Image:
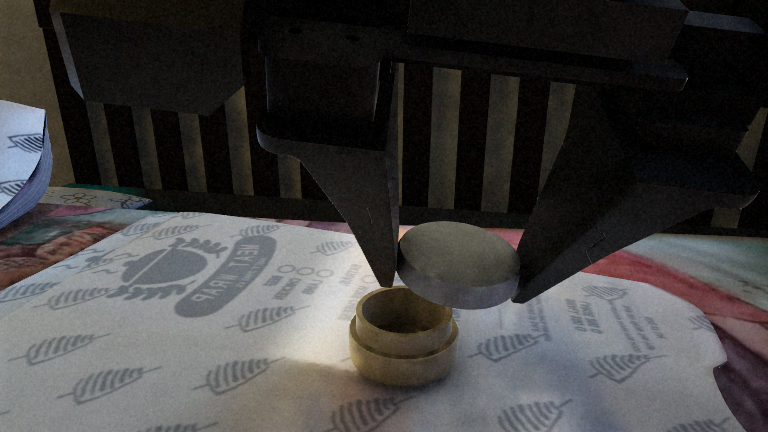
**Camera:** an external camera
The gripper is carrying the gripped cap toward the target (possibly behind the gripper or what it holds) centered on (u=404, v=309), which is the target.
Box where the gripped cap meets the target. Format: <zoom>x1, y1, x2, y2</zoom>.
<zoom>260, 62, 630, 432</zoom>
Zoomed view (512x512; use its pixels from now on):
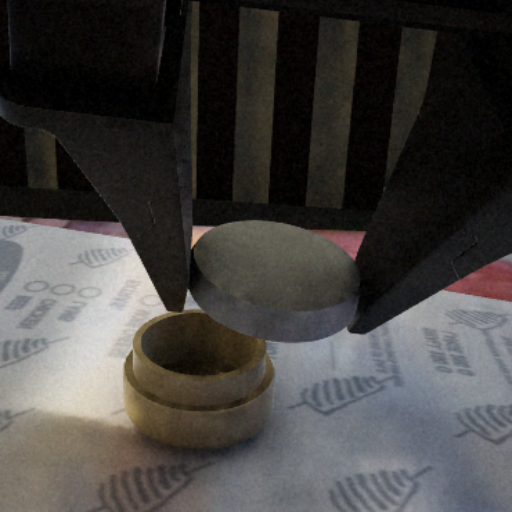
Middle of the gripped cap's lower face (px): (270, 290)
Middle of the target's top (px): (199, 342)
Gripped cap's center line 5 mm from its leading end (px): (274, 272)
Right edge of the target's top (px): (267, 345)
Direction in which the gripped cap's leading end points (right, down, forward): [-0.11, 0.87, 0.47]
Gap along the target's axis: 18.9 mm
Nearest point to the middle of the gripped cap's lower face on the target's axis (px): (200, 274)
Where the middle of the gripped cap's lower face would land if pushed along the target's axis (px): (266, 360)
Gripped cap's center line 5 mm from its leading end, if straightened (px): (271, 271)
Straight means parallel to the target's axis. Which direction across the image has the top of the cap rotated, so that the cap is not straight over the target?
Right
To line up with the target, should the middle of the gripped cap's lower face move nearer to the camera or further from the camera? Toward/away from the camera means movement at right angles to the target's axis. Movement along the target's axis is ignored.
Further
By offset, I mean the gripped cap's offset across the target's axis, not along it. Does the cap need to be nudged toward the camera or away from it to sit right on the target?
Away from it
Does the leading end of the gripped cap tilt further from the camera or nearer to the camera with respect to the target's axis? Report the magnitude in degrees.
Further, 6°
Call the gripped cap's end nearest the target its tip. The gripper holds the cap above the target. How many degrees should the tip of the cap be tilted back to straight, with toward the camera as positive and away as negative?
+6°
